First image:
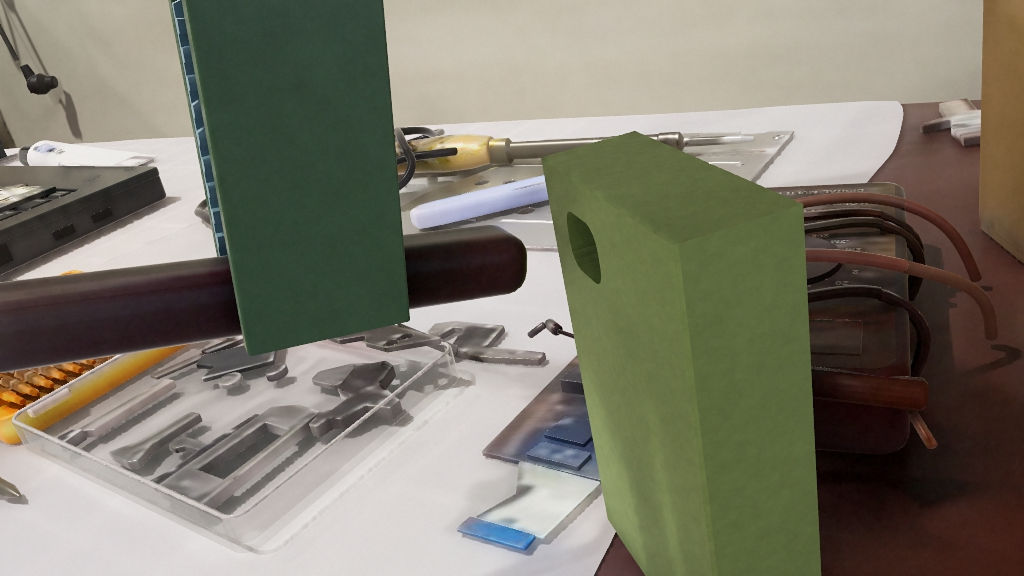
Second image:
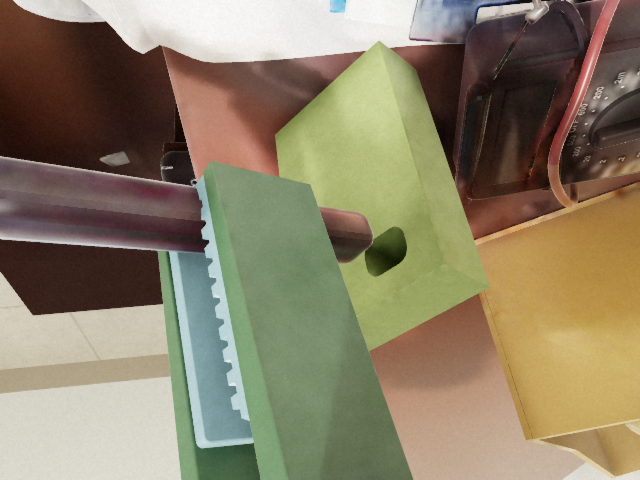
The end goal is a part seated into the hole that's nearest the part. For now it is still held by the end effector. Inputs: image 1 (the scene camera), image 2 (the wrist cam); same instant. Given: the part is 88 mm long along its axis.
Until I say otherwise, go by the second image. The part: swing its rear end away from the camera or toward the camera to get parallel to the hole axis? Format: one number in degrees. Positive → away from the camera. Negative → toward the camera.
5
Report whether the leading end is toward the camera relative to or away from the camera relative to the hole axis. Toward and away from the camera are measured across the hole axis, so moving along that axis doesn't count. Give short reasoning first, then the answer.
The second image: leading end at (359, 239), hole at (385, 251)
The first image: leading end at (517, 256), hole at (583, 247)
Let g be the gap along the axis, d the offset away from the second image's camera, and s the offset downward in the second image
s ≈ 0.0 mm
In the second image it looks 7.0 mm out along the axis: 0.72 g + 0.69 d = 7.0
In the first image it looks 11.4 mm out along the axis: 0.96 g - 0.09 d - 0.28 s = 11.4
Solving: g = 11.7 mm, d = -2.0 mm
Answer: toward
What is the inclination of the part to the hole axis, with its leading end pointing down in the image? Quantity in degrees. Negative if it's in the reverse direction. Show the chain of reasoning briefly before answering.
Leading end at (359, 239)
50 mm back along its center line: (175, 218)
If it were straight, that would be at (187, 156)
The difference has a component of 60.9 px down in the image
At about 5.11 px/mm, that's 60.9 / 5.11 = 11.9 mm
Its rear end leans asin(11.9 / 50) = 14° that way, so its leading end points up in the image
Answer: -14
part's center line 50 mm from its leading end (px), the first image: (217, 297)
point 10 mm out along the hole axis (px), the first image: (530, 263)
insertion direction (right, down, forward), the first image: [0.93, -0.30, 0.20]
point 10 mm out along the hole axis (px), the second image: (359, 239)
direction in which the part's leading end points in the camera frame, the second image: [0.76, 0.08, 0.65]
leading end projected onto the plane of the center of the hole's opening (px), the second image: (390, 253)
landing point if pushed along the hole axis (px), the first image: (579, 237)
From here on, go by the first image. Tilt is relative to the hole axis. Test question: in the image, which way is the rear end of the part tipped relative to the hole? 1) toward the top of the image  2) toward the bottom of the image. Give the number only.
1
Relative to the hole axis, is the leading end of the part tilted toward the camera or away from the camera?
away
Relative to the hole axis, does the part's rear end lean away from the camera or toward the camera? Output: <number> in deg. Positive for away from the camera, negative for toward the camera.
-12
